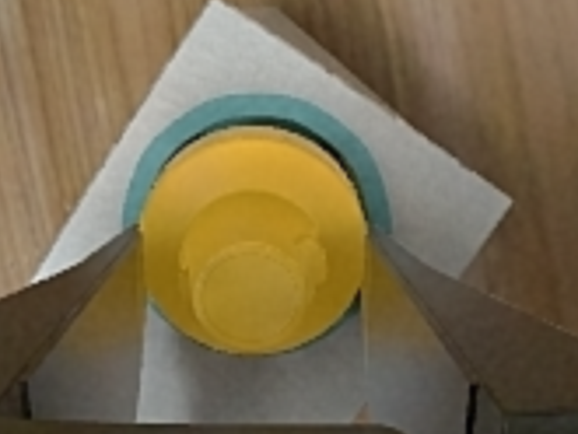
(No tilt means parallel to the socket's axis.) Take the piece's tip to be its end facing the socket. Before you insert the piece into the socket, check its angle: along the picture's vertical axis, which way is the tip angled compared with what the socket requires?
Up
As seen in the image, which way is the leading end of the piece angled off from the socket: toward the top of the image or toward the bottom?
top
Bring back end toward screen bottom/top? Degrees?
Toward screen top, 8°
